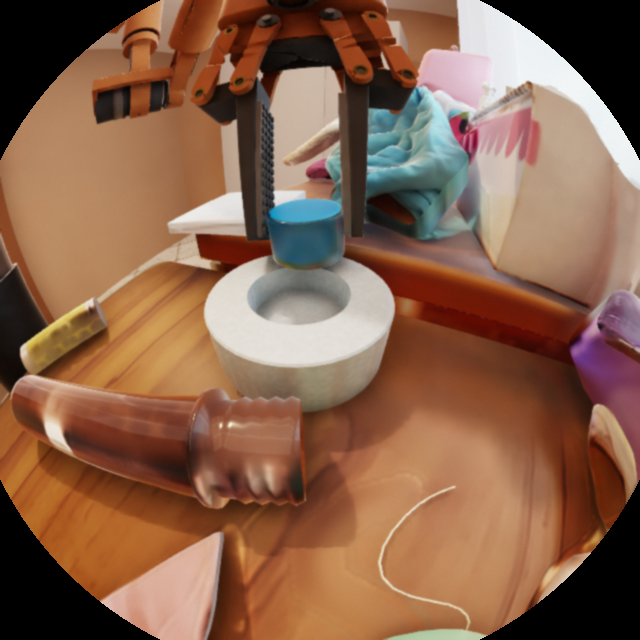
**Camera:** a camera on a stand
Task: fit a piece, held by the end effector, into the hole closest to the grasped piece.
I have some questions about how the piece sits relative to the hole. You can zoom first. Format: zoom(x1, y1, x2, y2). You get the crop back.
zoom(210, 180, 390, 360)
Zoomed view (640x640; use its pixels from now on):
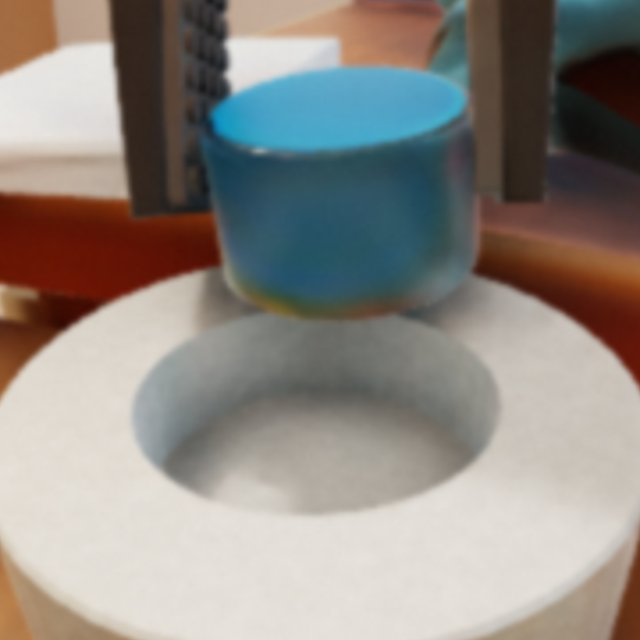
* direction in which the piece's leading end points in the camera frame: [0.05, 0.70, 0.71]
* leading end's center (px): (350, 254)

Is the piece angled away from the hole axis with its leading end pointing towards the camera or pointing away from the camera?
away

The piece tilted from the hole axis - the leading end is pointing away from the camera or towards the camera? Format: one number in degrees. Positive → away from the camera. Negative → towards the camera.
5
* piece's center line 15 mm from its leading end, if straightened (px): (350, 142)
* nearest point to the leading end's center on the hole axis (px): (314, 369)

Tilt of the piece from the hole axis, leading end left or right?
right
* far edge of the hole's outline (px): (317, 306)
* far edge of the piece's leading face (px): (347, 200)
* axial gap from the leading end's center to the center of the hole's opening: 3 mm
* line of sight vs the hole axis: 57°

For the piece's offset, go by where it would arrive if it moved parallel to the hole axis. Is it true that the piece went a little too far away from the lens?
Yes

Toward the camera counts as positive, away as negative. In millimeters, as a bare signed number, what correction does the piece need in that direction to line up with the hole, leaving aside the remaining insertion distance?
28
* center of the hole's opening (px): (315, 392)
